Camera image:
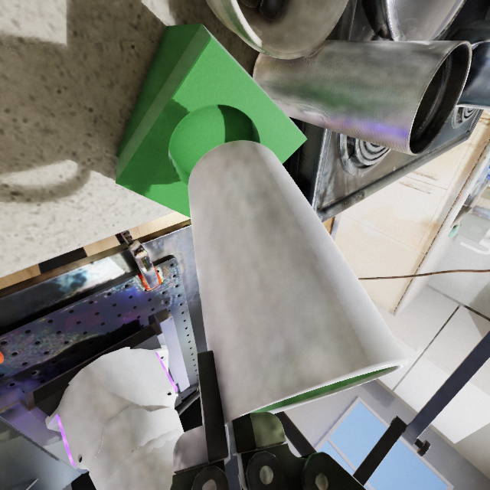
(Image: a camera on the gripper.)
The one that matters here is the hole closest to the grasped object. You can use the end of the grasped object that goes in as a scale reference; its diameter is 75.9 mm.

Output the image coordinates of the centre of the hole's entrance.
x=216, y=153
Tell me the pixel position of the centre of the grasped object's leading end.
x=234, y=181
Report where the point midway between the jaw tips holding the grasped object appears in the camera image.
x=216, y=357
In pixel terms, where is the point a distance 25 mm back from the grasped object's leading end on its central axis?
x=242, y=203
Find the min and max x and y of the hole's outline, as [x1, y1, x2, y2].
[168, 104, 260, 191]
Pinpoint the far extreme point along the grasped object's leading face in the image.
x=244, y=210
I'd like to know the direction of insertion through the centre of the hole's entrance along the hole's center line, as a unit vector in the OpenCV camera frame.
[-0.24, -0.73, 0.64]
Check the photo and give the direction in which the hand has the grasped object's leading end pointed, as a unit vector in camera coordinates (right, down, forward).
[-0.26, -0.78, 0.57]
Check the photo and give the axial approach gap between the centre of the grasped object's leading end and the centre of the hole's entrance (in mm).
42.9
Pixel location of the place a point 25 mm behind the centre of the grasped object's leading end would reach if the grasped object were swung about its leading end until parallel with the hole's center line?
x=242, y=202
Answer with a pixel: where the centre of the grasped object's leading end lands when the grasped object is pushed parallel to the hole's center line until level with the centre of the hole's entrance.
x=223, y=153
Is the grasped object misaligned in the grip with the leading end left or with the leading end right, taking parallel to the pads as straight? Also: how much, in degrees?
3° left
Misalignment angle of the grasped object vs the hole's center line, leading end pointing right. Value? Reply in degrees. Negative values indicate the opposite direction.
0
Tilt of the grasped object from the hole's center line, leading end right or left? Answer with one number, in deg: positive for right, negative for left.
0
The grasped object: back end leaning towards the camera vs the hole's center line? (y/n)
No
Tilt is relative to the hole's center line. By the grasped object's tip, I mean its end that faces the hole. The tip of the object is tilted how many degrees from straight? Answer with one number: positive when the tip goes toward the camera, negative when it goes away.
+4°
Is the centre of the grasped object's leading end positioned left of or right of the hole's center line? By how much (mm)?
6.4 mm right
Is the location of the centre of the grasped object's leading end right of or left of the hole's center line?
Right
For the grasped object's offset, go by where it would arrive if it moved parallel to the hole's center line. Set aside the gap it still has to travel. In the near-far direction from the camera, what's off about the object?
It's too far from the camera.
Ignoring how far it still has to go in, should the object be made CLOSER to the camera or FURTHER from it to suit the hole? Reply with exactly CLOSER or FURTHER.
CLOSER
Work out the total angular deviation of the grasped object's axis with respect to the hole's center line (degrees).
4
